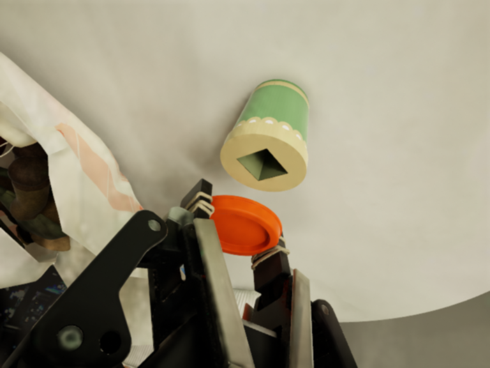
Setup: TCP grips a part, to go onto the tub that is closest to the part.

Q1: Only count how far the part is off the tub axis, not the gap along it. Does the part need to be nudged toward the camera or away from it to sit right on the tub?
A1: Toward it
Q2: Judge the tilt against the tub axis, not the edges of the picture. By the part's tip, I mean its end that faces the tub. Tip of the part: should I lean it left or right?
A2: Right.
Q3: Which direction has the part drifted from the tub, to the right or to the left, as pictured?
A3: It has drifted to the left.
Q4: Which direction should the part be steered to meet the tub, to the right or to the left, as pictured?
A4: It should be steered to the right.
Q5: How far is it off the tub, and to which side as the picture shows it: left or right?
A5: 4.7 mm to the left
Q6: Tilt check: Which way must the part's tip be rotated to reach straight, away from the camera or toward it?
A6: The tip must be rotated 5° toward the camera.
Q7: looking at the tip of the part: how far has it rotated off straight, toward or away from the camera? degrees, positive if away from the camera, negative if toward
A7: +5°
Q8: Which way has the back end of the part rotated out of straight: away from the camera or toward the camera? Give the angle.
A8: Toward the camera, 5°
